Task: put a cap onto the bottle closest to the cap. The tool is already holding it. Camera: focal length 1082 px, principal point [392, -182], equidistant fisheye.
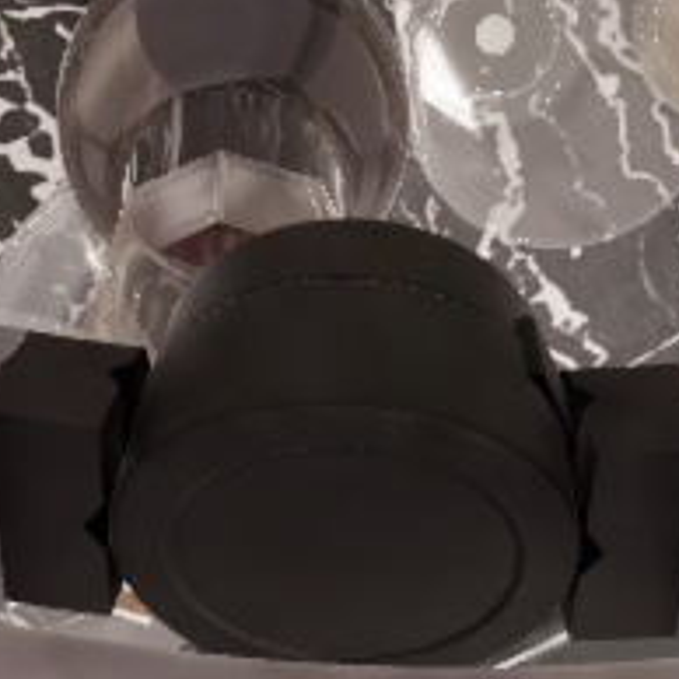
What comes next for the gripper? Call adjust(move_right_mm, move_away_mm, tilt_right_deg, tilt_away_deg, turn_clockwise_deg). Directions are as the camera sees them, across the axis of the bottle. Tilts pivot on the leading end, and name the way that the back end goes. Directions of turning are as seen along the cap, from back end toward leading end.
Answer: adjust(-10.7, 0.4, 9, -12, 0)

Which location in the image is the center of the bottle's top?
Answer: [232, 351]

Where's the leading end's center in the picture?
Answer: [354, 370]

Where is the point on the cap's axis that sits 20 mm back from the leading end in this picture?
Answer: [344, 538]

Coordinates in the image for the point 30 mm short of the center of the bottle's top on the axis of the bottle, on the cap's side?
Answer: [234, 535]

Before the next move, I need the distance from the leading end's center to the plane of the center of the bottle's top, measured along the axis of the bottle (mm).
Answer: 7.1 mm

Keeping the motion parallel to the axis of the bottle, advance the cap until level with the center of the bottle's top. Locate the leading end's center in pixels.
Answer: [346, 337]

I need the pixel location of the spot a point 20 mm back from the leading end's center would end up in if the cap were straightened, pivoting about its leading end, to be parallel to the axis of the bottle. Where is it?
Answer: [384, 492]
